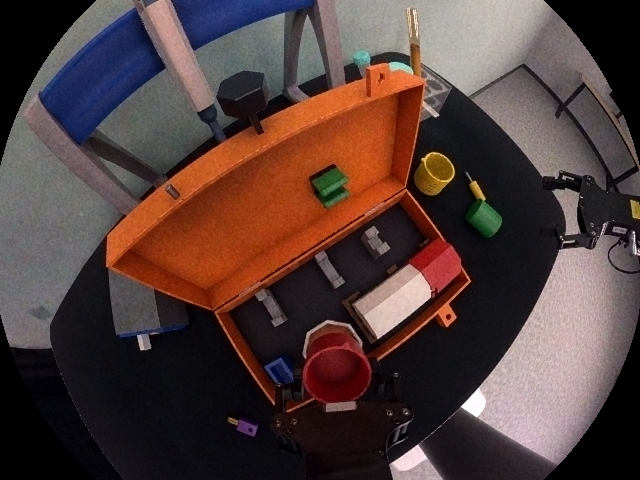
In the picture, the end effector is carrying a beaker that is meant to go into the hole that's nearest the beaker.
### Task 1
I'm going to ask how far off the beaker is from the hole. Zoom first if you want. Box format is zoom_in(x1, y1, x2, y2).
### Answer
zoom_in(280, 320, 380, 420)
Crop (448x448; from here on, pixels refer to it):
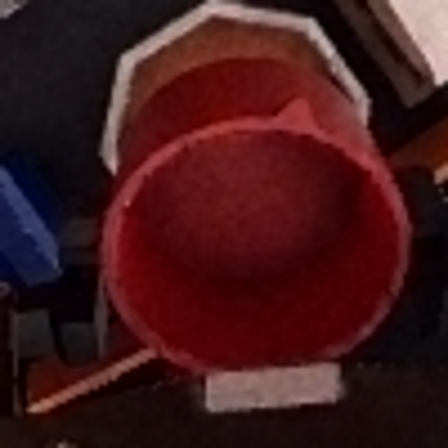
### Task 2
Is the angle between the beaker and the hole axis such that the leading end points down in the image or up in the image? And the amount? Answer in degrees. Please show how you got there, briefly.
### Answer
Leading end at (246, 174)
30 mm back along its center line: (253, 230)
If it were straight, that would be at (253, 215)
The difference has a component of 15.9 px down in the image
At about 4.75 px/mm, that's 15.9 / 4.75 = 3.3 mm
Its back end leans asin(3.3 / 30) = 6° that way, so its leading end points up in the image
=> Up, 6°
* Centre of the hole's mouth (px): (235, 131)
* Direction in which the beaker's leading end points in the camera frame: [0.02, 0.14, 0.99]
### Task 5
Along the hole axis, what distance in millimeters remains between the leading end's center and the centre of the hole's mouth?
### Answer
Hard to tell when looking along the axis: probably 35 to 63 mm. A side view would help.
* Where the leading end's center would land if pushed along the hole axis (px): (238, 133)
